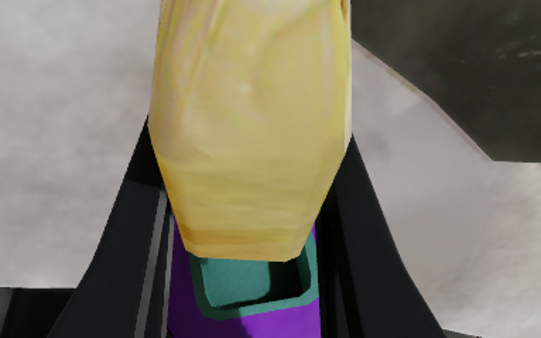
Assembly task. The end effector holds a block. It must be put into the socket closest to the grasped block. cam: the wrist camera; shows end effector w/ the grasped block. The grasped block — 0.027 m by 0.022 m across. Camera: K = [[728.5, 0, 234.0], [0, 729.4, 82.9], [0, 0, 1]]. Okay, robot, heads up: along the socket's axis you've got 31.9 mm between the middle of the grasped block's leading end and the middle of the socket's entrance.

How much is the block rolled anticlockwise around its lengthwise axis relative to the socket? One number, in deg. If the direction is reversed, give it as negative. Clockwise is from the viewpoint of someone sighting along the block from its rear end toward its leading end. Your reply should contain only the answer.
-13.0

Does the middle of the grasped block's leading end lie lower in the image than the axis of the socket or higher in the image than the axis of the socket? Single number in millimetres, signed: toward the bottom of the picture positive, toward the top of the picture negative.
-4

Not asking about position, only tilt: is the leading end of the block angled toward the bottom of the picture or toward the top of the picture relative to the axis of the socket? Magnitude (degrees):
up, 2.9 degrees

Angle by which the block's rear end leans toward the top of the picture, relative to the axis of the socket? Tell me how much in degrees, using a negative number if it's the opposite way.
-2.9

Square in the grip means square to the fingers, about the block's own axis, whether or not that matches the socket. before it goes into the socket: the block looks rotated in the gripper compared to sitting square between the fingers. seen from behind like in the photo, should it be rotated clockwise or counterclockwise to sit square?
counterclockwise

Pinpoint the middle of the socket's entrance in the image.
(253, 259)

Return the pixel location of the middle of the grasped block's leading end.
(244, 211)

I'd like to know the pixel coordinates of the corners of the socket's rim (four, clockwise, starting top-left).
(194, 225), (296, 208), (315, 293), (208, 313)

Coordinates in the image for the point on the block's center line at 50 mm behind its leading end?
(248, 138)

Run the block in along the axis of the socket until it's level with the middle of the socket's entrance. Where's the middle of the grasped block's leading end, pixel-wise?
(242, 245)
